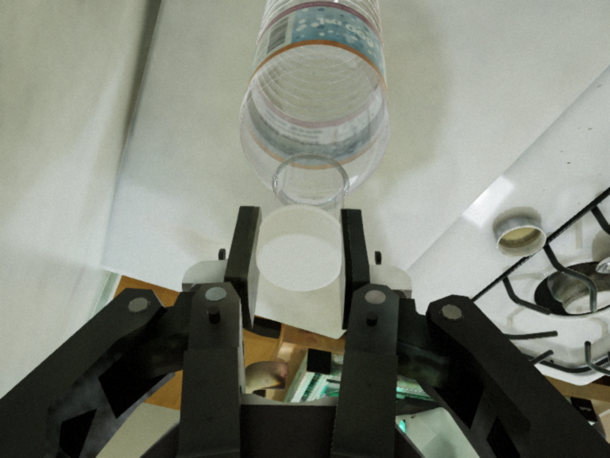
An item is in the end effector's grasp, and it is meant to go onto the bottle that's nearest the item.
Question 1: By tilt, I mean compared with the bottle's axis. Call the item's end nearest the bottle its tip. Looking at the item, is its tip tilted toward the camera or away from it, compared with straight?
away
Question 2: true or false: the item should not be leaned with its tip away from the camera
true
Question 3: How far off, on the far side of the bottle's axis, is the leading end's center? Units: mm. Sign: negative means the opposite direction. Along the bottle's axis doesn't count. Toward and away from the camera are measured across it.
0
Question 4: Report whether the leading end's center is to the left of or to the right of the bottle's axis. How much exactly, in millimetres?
2 mm left
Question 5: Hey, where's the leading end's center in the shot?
(301, 237)
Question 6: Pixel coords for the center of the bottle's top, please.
(310, 187)
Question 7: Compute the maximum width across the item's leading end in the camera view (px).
86
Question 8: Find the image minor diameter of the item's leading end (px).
63
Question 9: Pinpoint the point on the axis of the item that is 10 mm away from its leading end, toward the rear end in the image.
(299, 258)
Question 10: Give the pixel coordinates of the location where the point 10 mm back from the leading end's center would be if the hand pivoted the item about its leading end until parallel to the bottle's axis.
(299, 260)
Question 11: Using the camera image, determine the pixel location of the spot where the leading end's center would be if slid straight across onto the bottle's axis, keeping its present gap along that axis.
(306, 237)
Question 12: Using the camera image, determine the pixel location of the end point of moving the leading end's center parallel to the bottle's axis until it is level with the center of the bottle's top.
(305, 186)
